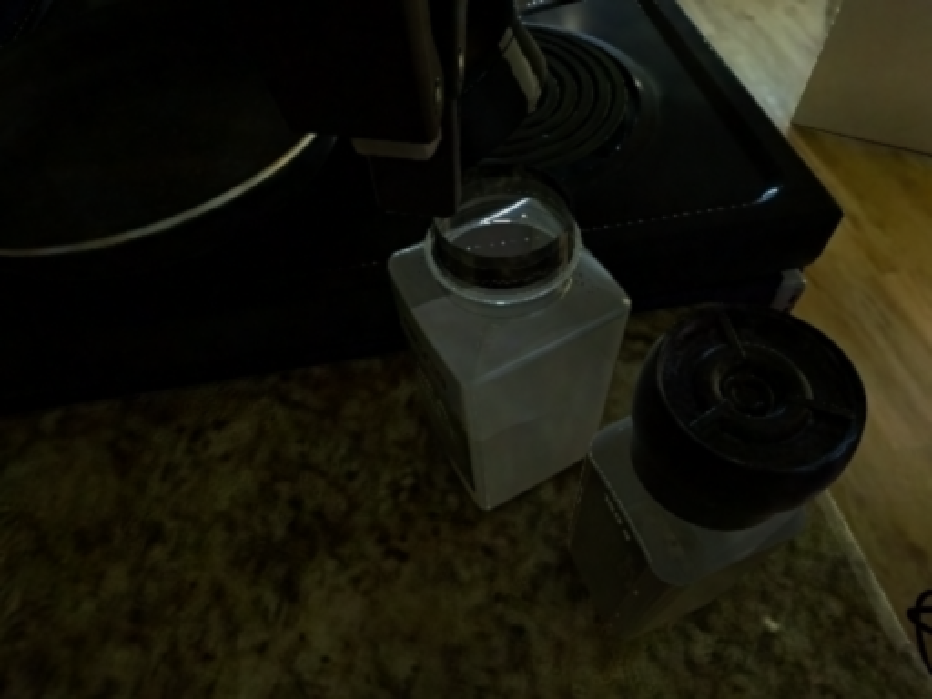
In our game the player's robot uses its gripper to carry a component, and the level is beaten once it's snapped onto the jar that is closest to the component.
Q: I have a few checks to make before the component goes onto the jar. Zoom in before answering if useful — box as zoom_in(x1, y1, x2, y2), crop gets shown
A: zoom_in(240, 0, 660, 420)
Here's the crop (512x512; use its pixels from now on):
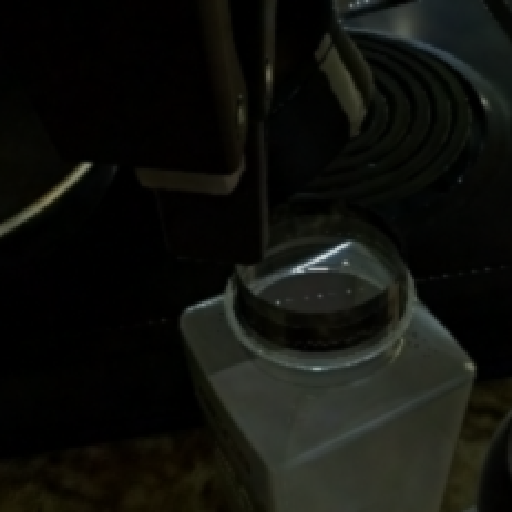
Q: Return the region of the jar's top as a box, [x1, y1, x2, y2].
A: [229, 195, 408, 317]
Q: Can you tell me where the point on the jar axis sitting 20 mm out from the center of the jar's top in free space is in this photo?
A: [316, 190]
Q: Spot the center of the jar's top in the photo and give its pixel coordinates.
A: [318, 252]
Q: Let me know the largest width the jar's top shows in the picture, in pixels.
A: 179 px
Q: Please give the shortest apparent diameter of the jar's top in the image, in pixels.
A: 121 px
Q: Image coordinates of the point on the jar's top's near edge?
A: [323, 317]
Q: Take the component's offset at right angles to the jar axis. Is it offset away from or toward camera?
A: Toward
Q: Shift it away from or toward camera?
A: Away
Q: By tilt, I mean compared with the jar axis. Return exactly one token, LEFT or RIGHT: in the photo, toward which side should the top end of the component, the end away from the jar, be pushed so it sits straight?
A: RIGHT
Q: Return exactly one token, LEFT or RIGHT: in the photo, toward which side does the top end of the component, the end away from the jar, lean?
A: LEFT
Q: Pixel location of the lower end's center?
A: [266, 142]
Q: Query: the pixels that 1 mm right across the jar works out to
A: 3.7
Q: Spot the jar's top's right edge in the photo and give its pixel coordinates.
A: [408, 246]
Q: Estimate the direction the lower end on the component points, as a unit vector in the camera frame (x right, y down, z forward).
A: [0.52, 0.52, 0.67]
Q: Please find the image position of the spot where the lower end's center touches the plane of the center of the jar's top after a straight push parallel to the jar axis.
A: [277, 259]
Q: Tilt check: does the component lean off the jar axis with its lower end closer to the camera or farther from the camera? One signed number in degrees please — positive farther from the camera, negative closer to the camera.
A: -3
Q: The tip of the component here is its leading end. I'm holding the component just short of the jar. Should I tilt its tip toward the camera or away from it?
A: Away from the camera.
